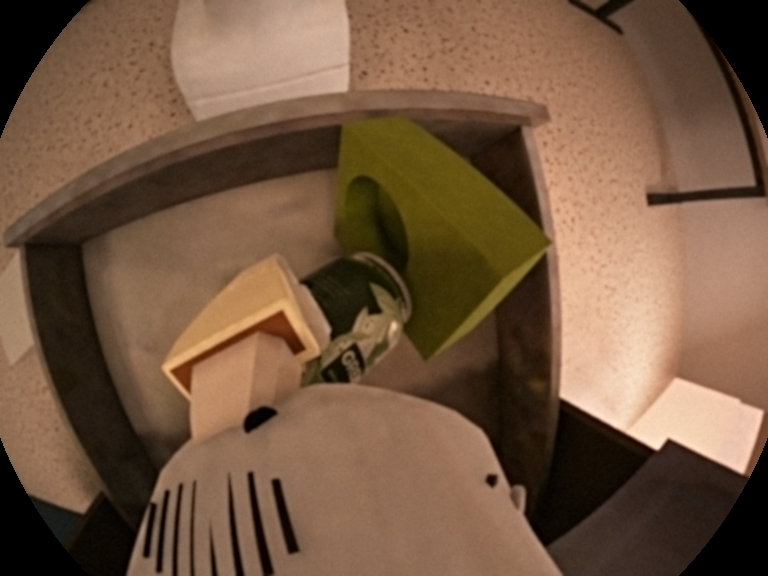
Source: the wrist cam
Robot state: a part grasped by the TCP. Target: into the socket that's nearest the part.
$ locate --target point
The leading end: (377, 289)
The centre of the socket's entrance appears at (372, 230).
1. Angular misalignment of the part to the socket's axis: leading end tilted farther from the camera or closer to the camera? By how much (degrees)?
farther, 10 degrees

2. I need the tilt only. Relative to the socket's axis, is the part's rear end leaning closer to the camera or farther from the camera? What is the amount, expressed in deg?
closer, 10 degrees

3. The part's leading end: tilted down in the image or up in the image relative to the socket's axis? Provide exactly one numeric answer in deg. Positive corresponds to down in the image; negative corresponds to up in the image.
-9

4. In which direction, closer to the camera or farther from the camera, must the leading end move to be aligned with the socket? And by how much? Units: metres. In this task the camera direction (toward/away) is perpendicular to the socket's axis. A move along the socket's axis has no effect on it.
closer, 0.0106 m

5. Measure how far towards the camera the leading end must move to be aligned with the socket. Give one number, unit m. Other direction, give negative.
0.0106
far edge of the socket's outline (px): (353, 243)
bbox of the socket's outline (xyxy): [344, 175, 408, 281]
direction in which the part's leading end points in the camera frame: [0.65, -0.52, 0.55]
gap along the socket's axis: 0.0081 m
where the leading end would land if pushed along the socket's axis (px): (388, 284)
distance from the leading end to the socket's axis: 0.0374 m
